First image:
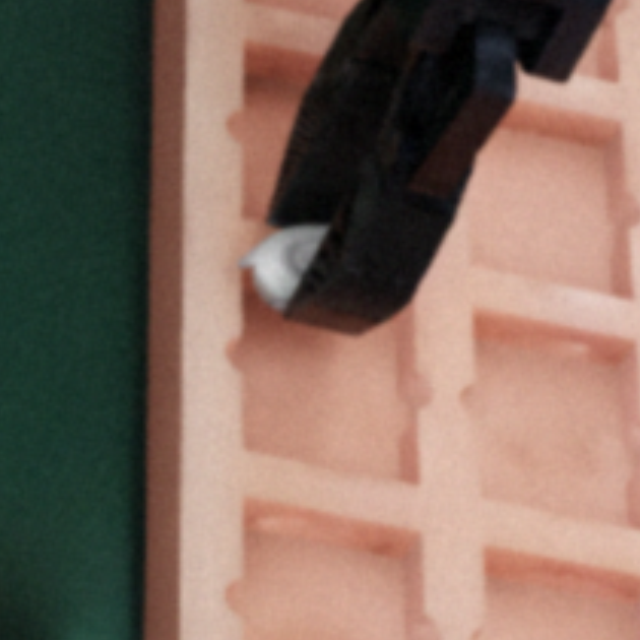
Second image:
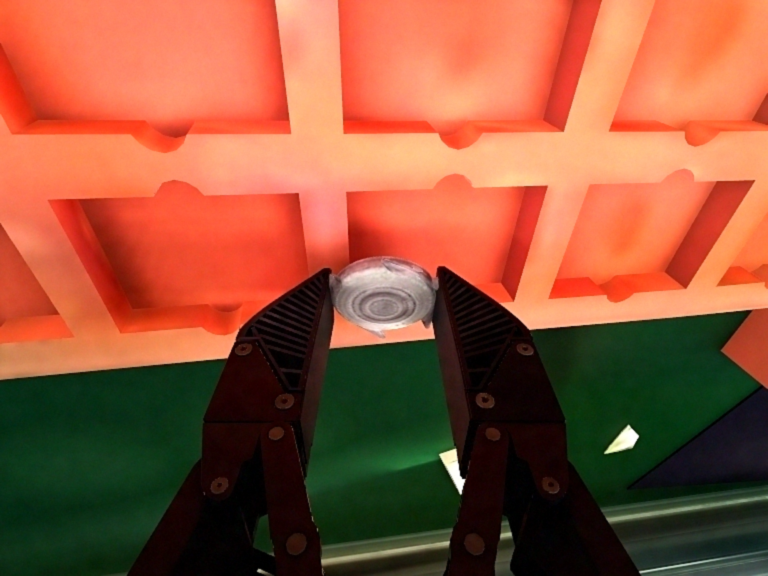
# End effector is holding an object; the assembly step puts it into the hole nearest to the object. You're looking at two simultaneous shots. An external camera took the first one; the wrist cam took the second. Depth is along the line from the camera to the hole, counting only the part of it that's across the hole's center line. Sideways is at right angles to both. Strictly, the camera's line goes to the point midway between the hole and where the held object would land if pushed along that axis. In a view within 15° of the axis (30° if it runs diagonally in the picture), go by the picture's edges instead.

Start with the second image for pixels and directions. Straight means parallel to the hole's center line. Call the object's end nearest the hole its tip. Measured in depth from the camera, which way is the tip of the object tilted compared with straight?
Toward the camera
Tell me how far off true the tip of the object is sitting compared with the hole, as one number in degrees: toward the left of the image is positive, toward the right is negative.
-14°
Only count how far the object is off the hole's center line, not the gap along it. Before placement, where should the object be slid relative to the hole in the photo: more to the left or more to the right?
It should be slid more to the right.
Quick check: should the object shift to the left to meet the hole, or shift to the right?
It should shift to the right.
